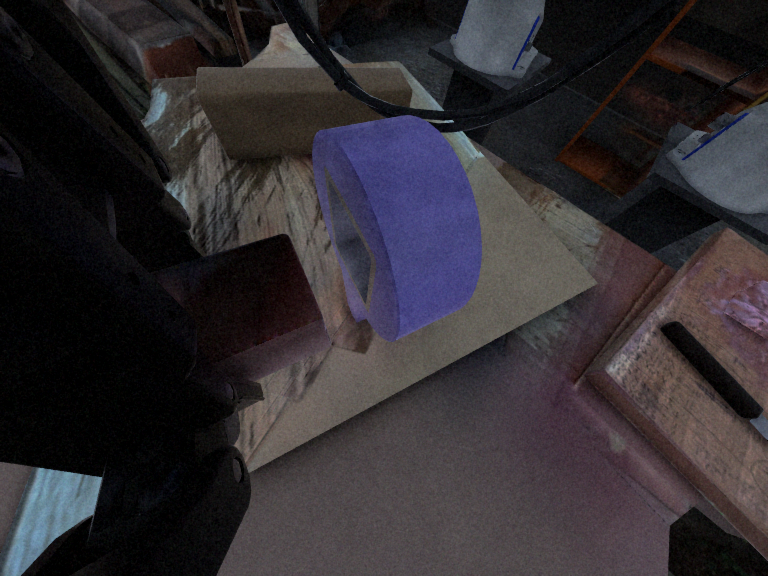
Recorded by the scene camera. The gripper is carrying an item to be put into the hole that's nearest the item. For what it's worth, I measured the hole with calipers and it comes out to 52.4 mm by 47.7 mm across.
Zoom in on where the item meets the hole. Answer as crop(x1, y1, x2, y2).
crop(140, 160, 420, 440)
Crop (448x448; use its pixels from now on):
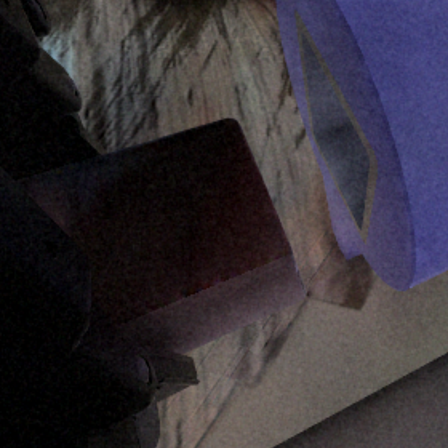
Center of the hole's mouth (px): (334, 143)
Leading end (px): (277, 216)
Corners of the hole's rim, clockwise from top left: (300, 27), (370, 157), (361, 233), (313, 134)
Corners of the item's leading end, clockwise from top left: (236, 113), (294, 253), (309, 297), (267, 194)
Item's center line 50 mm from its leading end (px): (102, 282)
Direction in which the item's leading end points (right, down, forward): [0.89, -0.36, 0.29]
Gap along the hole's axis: 25.6 mm
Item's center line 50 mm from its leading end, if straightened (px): (103, 282)
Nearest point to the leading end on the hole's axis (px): (258, 169)
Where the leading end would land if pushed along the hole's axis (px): (351, 188)
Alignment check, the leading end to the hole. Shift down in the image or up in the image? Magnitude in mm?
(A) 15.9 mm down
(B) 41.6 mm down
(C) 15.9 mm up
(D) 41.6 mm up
C
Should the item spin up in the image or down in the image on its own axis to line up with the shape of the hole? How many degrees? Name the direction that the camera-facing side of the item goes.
0°
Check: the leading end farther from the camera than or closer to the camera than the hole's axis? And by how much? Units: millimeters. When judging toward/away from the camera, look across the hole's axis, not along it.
Unclear from this view: somewhere between 2.0 mm closer and 9.0 mm farther. A closer look or another angle would help.
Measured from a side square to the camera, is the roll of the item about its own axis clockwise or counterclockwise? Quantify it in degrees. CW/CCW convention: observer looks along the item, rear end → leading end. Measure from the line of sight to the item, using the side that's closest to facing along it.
Counterclockwise, 25°
